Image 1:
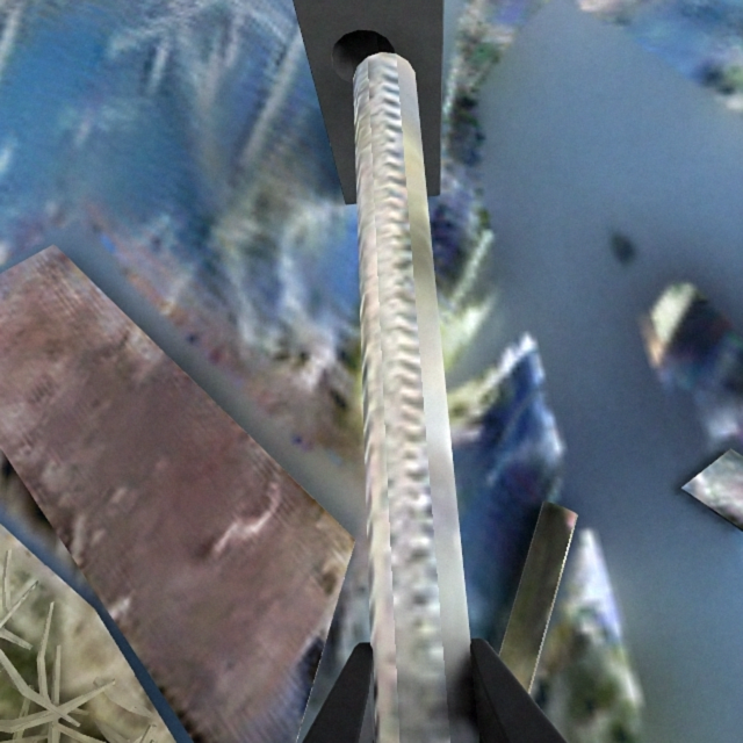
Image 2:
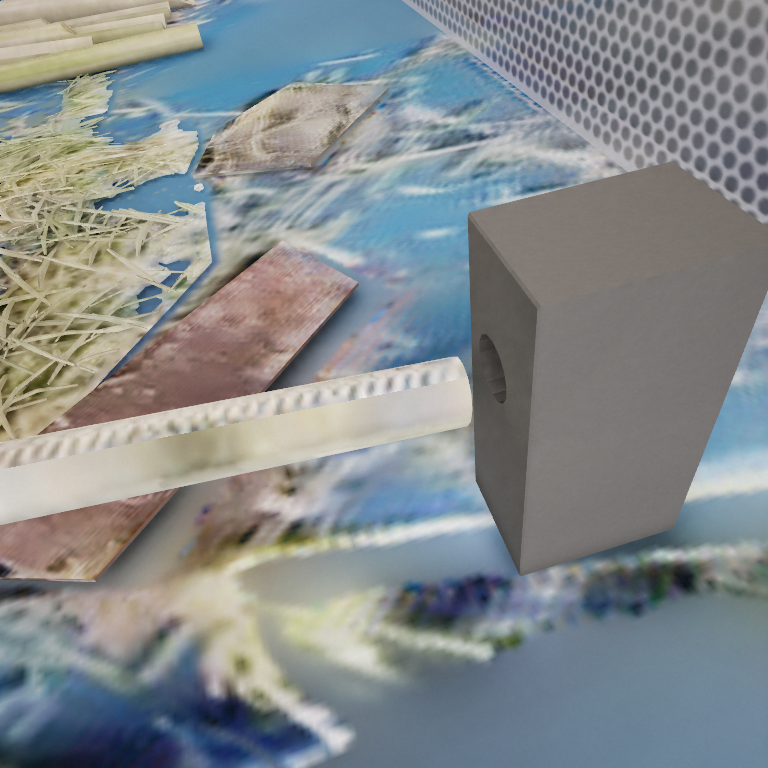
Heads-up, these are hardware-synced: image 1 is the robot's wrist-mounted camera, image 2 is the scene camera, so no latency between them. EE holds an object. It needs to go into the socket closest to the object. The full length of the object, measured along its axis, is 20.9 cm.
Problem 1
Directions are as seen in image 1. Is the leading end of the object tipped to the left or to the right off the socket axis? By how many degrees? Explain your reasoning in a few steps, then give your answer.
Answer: Leading end at [384, 81]
50 mm back along its center line: [393, 220]
If it were straight, that would be at [393, 233]
The difference has a component of 0.7 px to the left
At about 3.93 px/mm, that's 0.7 / 3.93 = 0.2 mm
Its rear end leans asin(0.2 / 50) = 0° that way
=> 0 degrees
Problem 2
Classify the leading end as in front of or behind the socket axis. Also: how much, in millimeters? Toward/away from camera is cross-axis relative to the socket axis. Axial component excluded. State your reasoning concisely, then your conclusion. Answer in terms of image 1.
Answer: Image 1: leading end at [384, 81], socket at [363, 58]
Image 2: leading end at [461, 390], socket at [492, 368]
Let g be the gap along the axis, d the offset away from image 1's camera, and s the offset to the right in image 1
s ≈ 5.9 mm
In image 1 it looks 5.9 mm out along the axis: 0.68 g + 0.74 d - 0.02 s = 5.9
In image 2 it looks 9.0 mm out along the axis: 0.96 g + 0.2 d - 0.17 s = 9.0
Solving: g = 10.8 mm, d = -1.8 mm
=> In front, 1.8 mm
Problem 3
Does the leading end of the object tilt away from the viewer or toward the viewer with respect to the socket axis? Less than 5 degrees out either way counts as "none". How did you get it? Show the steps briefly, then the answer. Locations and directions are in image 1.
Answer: If it were straight, the object would be seen about 45° from end-on
It's seen about 38° from end-on
Its rear end leans 45 - 38 = 7° toward the viewer, so its leading end points away from the viewer
=> Away
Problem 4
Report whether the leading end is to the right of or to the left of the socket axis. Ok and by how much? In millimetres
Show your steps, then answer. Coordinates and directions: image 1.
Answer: Leading end at [384, 81], socket at [363, 58]
Gap along the axis ≈ 10.8 mm
Pushed straight in, it lands at [382, 52]
Its miss has a component of 20.1 px to the right
Scale that way ≈ 3.4 px/mm
Offset = 20.1 / 3.4 = 5.9 mm
=> Right, 5.9 mm
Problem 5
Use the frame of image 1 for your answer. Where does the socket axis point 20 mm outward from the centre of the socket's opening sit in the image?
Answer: [365, 113]
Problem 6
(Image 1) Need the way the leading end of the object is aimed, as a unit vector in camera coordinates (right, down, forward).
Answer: [-0.03, -0.91, 0.41]
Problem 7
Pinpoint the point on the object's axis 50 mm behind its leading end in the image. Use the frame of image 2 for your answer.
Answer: [265, 429]
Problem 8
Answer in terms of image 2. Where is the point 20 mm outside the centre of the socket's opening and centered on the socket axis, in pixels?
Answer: [420, 388]
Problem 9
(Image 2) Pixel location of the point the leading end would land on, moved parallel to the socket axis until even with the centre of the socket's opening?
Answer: [501, 379]
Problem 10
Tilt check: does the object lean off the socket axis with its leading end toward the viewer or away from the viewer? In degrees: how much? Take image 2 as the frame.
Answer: Away, 5 degrees
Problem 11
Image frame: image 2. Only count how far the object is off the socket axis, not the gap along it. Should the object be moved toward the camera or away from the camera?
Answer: away from the camera
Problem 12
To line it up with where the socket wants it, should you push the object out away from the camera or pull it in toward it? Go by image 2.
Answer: Push out
